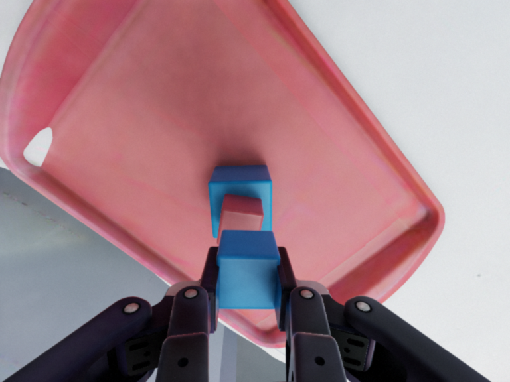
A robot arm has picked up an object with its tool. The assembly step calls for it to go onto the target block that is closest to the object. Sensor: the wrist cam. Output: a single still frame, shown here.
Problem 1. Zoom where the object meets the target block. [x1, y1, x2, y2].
[160, 190, 300, 330]
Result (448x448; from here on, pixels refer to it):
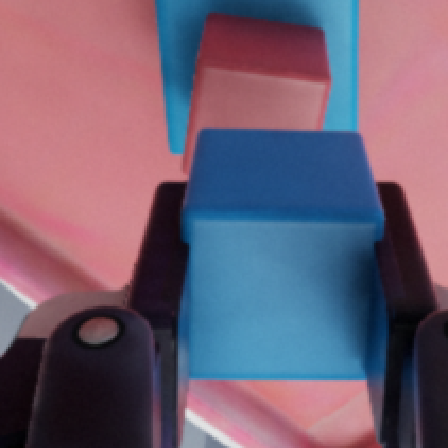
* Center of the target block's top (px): (255, 129)
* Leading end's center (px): (277, 200)
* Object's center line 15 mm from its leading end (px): (278, 247)
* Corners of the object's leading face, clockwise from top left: (197, 124), (362, 128), (352, 271), (195, 269)
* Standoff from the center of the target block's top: 29 mm
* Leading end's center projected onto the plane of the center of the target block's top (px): (276, 121)

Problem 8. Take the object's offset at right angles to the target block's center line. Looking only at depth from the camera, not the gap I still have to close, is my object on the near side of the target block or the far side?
It's on the near side.

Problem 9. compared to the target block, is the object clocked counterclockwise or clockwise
counterclockwise

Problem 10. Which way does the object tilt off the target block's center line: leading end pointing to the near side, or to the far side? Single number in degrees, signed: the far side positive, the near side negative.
5

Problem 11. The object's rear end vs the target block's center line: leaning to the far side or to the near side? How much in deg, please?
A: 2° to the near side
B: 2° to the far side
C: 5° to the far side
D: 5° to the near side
D

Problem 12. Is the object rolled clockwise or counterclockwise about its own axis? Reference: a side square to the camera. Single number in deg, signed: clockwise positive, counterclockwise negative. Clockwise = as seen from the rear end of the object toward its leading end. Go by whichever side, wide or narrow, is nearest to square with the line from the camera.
3
